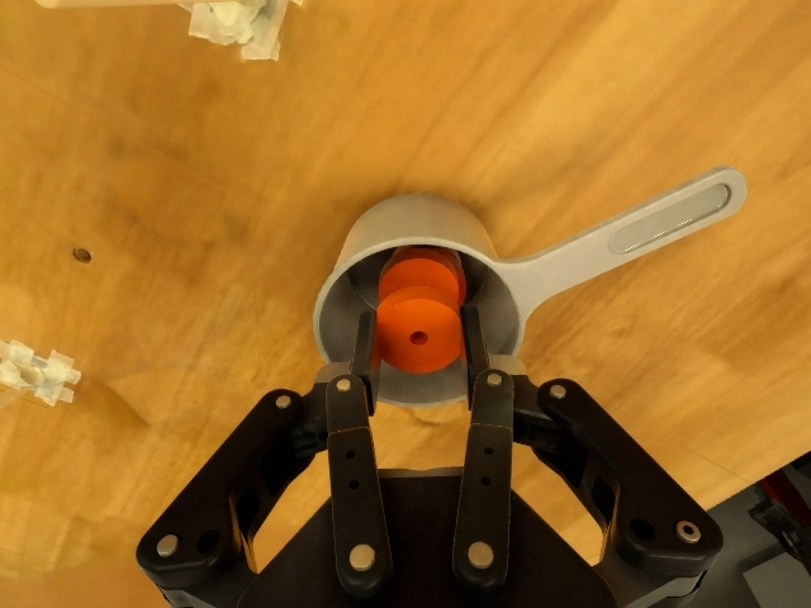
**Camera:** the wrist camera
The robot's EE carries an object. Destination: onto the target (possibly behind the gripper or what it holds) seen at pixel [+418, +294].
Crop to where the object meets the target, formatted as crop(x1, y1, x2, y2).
crop(360, 250, 520, 410)
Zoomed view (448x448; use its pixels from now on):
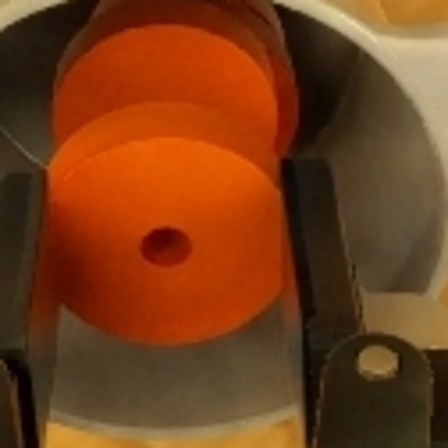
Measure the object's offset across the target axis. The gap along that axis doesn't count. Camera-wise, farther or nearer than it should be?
Nearer
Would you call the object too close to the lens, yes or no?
Yes
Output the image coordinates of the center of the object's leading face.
(165, 206)
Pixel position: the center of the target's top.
(164, 124)
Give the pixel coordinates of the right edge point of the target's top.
(279, 121)
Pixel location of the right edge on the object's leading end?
(290, 203)
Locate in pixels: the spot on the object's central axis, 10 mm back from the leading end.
(166, 248)
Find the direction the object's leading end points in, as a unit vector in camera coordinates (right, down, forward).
[0.01, -0.56, 0.83]
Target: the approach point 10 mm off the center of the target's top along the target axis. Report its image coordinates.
(165, 158)
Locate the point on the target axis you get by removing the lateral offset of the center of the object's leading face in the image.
(166, 216)
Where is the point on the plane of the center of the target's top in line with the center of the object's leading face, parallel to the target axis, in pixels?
(163, 114)
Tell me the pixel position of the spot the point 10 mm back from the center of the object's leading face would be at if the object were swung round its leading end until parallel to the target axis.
(165, 248)
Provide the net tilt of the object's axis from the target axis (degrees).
0.5
